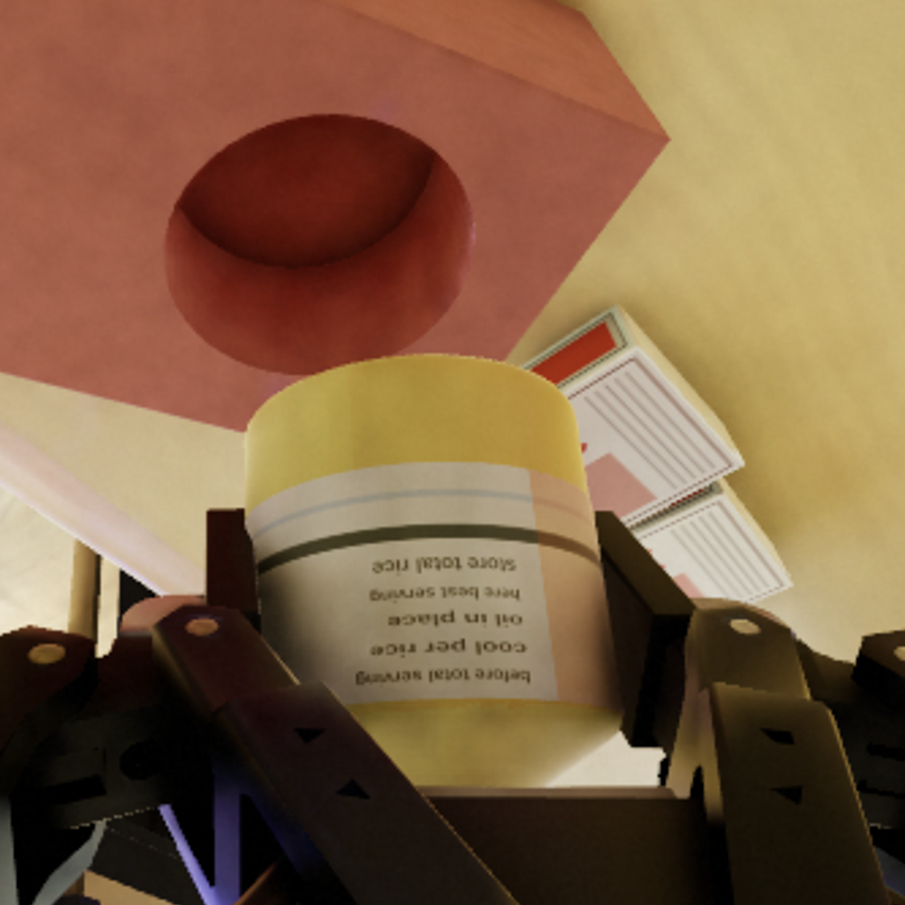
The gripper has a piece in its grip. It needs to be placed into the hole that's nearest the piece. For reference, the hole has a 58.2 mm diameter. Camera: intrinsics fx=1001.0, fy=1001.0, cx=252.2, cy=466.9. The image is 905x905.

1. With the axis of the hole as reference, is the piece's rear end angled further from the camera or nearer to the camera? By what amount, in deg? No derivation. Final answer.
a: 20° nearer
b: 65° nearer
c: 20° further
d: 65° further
c

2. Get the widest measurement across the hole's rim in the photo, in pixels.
313 px

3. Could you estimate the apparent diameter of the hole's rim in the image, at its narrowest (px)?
257 px

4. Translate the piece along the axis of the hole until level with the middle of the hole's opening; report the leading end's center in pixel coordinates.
(375, 295)

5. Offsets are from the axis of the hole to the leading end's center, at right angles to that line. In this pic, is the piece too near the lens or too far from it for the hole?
Too far

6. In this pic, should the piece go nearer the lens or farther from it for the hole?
Nearer

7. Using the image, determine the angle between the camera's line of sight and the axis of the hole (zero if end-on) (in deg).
35°

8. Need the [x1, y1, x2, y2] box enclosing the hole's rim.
[164, 114, 474, 375]

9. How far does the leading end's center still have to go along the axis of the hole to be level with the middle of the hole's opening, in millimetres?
35.5 mm

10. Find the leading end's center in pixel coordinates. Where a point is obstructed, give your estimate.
(405, 423)

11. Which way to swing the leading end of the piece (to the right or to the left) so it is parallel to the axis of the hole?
Left

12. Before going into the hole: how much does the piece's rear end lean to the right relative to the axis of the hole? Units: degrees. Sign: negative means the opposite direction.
-7

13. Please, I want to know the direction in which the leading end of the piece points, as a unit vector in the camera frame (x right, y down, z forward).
[-0.01, -0.92, 0.39]

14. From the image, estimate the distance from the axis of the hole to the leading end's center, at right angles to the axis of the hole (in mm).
14.4 mm
